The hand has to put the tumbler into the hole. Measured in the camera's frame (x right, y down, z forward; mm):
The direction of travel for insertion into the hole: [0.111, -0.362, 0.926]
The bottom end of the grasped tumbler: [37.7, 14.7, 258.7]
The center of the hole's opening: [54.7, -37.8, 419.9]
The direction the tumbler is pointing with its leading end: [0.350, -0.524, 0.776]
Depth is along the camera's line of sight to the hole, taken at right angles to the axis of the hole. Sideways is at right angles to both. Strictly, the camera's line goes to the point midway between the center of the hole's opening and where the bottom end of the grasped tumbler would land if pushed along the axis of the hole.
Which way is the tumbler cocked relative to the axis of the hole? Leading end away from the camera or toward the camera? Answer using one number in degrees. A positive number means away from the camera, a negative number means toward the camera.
-11

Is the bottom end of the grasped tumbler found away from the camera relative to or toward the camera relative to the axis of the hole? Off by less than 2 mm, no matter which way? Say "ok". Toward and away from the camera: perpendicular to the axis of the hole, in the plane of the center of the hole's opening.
Toward

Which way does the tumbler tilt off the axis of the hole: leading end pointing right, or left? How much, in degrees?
Right, 15°

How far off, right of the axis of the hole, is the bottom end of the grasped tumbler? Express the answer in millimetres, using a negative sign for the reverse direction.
2.8
